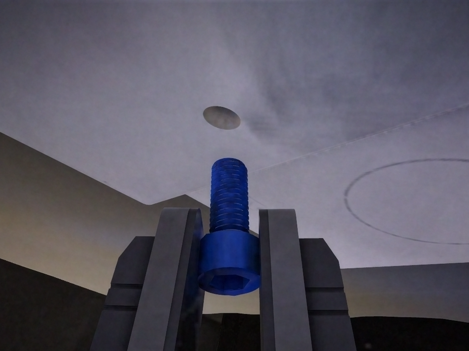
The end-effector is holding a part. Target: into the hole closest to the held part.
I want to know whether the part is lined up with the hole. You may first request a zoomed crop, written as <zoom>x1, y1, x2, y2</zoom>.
<zoom>80, 50, 340, 310</zoom>
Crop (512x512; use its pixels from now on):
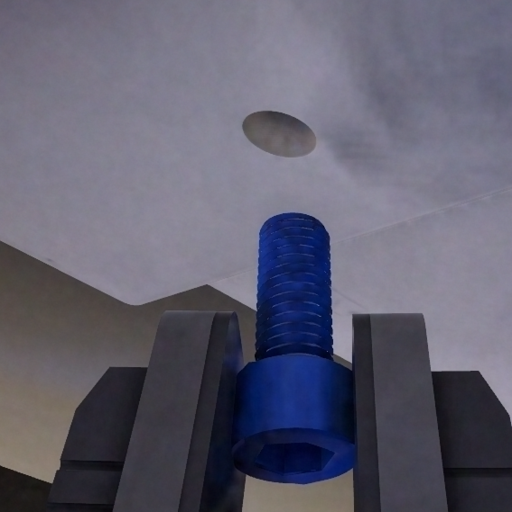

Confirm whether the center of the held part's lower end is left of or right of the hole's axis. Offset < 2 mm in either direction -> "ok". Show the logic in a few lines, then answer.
Leading end at (294, 234), hole at (279, 135)
Gap along the axis ≈ 10.5 mm
Pushed straight in, it lands at (314, 162)
Its miss has a component of 41.6 px right
Scale that way ≈ 8.19 px/mm
Offset = 41.6 / 8.19 = 5.1 mm
=> Right

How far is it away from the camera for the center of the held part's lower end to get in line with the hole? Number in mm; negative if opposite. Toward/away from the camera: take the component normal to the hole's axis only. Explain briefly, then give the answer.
Leading end at (294, 234), hole at (279, 135)
Gap along the axis ≈ 10.5 mm
Pushed straight in, it lands at (314, 162)
Its miss has a component of 15.7 px away from the camera
Scale that way ≈ 4.45 px/mm
Offset = 15.7 / 4.45 = 3.5 mm
=> -3.5

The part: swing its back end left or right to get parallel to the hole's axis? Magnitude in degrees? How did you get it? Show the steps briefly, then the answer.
Leading end at (294, 234)
20 mm back along its center line: (295, 382)
If it were straight, that would be at (250, 393)
The difference has a component of 38.3 px right
At about 9.47 px/mm, that's 38.3 / 9.47 = 4.0 mm
Its back end leans asin(4.0 / 20) = 12° that way, so its leading end points left
=> Left, 12°

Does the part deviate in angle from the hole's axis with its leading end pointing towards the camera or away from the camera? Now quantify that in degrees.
Away, 14°
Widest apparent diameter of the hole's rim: 75 px
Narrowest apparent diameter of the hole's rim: 41 px
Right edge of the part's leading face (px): (329, 239)
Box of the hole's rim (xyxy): [243, 112, 315, 157]
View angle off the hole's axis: 57°
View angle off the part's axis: 50°
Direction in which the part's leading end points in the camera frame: [-0.01, -0.78, 0.63]
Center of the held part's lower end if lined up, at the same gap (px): (256, 209)
